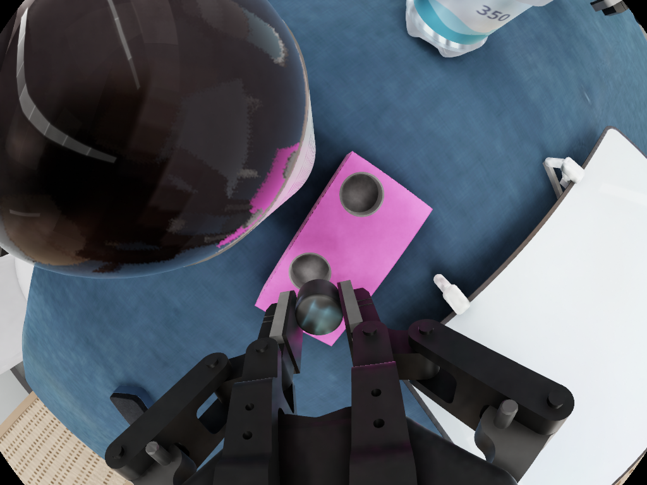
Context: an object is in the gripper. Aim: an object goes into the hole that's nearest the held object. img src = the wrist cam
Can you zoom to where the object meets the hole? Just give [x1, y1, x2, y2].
[270, 230, 370, 330]
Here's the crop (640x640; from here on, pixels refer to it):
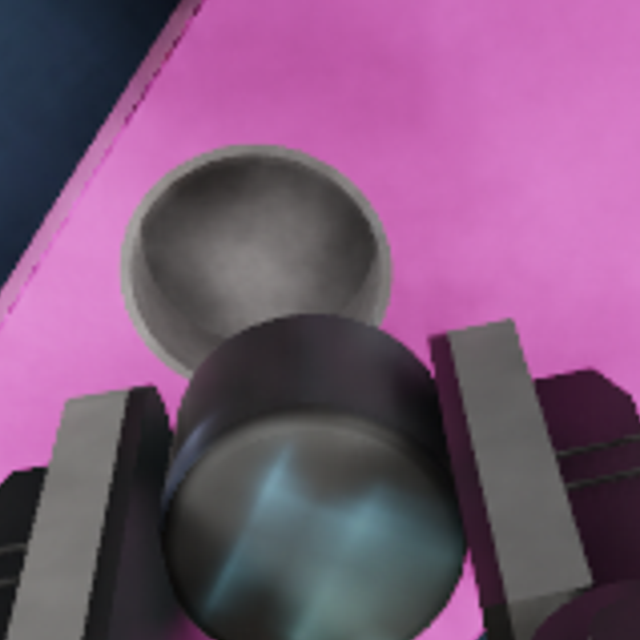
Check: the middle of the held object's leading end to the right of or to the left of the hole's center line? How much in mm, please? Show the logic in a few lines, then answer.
Leading end at (312, 439), hole at (255, 274)
Gap along the axis ≈ 21.8 mm
Pushed straight in, it lands at (312, 333)
Its miss has a component of 59.0 px right
Scale that way ≈ 10.84 px/mm
Offset = 59.0 / 10.84 = 5.4 mm
So: 5.4 mm right
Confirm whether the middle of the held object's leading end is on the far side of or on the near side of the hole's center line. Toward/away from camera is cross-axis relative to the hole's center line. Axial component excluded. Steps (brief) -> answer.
Leading end at (312, 439), hole at (255, 274)
Gap along the axis ≈ 21.8 mm
Pushed straight in, it lands at (312, 333)
Its miss has a component of 56.2 px to the far side
Scale that way ≈ 9.99 px/mm
Offset = 56.2 / 9.99 = 5.6 mm
So: far side
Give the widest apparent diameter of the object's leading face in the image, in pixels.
276
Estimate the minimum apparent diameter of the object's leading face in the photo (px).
243
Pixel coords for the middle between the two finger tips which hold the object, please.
(316, 508)
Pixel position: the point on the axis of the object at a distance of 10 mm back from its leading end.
(312, 498)
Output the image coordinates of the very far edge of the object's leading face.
(307, 557)
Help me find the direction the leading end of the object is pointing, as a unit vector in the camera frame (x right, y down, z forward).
[-0.02, -0.25, 0.97]
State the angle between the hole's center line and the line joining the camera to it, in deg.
21
